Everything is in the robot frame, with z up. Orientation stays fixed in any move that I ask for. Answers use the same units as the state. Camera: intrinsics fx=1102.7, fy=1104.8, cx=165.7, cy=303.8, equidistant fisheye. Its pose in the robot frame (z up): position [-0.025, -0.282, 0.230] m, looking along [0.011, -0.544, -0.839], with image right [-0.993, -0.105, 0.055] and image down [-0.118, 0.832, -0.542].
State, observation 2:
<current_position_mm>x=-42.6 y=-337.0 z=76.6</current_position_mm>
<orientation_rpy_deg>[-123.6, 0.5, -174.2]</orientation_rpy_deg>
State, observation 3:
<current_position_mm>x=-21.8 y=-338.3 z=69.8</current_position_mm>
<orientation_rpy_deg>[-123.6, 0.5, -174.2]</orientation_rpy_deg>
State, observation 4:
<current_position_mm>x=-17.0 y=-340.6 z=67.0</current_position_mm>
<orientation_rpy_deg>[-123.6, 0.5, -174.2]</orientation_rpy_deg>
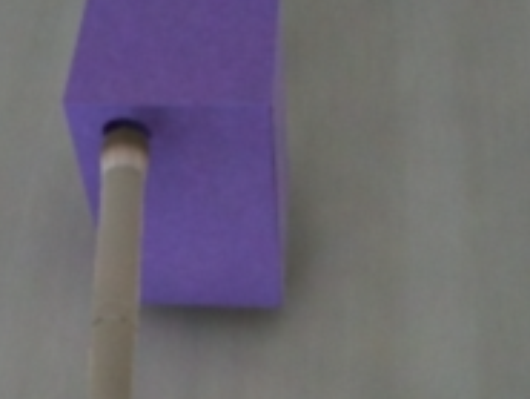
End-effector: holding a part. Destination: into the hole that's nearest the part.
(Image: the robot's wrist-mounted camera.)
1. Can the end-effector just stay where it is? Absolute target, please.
x=-17.0 y=-340.6 z=67.0
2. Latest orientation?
[-123.6, 0.5, -174.2]
